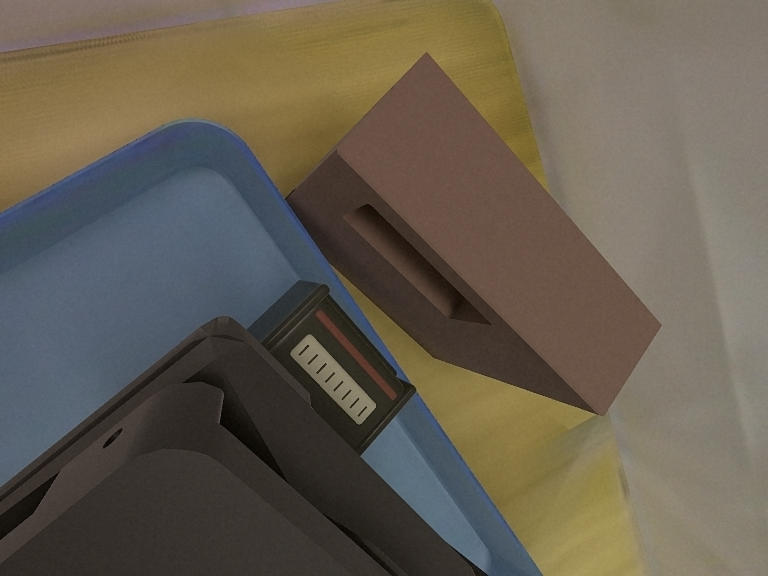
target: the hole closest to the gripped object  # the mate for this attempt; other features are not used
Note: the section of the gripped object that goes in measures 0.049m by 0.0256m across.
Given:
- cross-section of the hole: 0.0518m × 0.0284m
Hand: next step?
Tilt the gripped object's rear end 5° to the right and 4° further from the camera, pivoting on its leading end. Twist it 7° anticlockwise, as seen from its rear end. Shift the gripped object 17.4 mm nearer to the camera. Then slide it straight in.
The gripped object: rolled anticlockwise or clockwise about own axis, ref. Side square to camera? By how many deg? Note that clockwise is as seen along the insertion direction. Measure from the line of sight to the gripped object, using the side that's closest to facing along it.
clockwise, 24°
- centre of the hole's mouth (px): (413, 268)
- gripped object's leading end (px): (361, 331)
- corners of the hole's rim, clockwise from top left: (340, 216), (368, 202), (493, 325), (447, 318)
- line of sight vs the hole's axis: 73°
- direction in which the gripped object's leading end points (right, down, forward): [0.67, -0.68, 0.29]
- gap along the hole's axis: 23.4 mm
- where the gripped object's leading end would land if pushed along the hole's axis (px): (403, 278)
